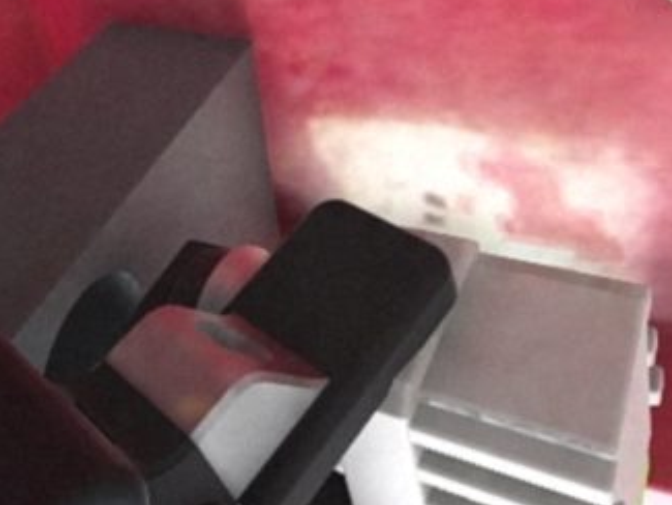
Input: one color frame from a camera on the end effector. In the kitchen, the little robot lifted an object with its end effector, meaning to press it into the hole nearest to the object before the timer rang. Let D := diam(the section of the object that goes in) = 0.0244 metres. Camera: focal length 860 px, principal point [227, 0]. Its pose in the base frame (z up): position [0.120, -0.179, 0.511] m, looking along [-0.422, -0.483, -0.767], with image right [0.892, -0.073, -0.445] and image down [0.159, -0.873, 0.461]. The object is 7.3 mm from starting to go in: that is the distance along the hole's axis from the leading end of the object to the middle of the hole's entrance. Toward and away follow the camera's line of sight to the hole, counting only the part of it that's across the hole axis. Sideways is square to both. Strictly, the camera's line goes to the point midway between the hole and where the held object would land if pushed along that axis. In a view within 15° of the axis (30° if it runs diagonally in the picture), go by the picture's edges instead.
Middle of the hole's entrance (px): [96, 360]
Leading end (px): [162, 304]
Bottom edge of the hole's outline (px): [64, 454]
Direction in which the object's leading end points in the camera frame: [-0.84, -0.04, 0.54]
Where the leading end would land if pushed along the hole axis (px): [125, 292]

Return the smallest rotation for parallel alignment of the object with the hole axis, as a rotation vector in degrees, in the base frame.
[0, 4, -6]

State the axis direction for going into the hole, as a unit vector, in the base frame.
[-1.00, -0.06, 0.00]

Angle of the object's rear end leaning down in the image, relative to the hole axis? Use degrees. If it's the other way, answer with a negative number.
-1

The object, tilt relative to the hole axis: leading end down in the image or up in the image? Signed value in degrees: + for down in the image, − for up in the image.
1

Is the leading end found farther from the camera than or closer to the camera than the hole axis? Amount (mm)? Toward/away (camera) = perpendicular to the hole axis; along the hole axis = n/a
Farther, 1.7 mm

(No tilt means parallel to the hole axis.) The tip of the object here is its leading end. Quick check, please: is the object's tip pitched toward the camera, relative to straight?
No

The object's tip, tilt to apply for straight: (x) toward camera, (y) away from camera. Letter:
x
